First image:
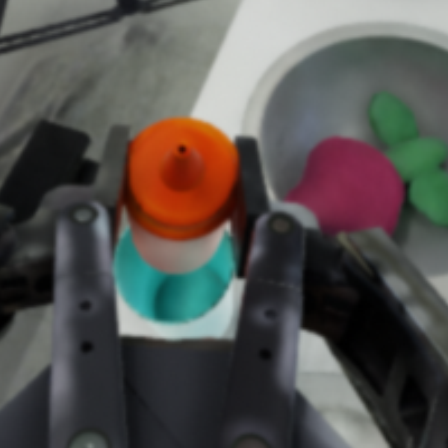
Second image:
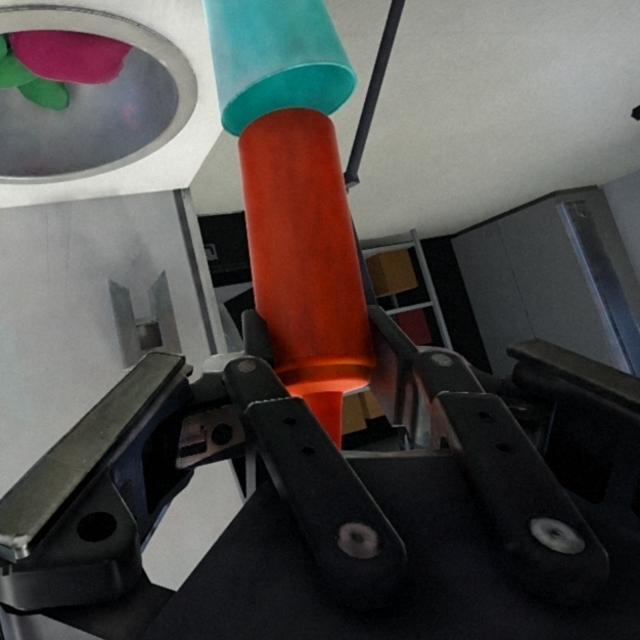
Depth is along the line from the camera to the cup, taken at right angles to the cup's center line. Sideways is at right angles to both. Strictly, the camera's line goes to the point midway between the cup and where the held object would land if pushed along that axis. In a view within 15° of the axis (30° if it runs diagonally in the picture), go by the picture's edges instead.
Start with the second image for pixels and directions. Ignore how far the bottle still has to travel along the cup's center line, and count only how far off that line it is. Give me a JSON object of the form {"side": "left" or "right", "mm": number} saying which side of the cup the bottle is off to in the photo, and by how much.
{"side": "left", "mm": 4}

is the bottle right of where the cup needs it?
no

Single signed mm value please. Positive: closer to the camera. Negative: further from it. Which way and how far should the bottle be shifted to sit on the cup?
10

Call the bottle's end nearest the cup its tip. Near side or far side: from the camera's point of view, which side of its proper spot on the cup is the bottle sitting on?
Far side

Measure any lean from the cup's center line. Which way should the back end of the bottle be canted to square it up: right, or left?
It should be canted right.

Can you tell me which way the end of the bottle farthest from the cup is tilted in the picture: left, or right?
Left

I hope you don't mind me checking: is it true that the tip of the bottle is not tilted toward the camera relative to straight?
Yes

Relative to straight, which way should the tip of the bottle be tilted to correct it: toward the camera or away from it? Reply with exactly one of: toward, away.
toward
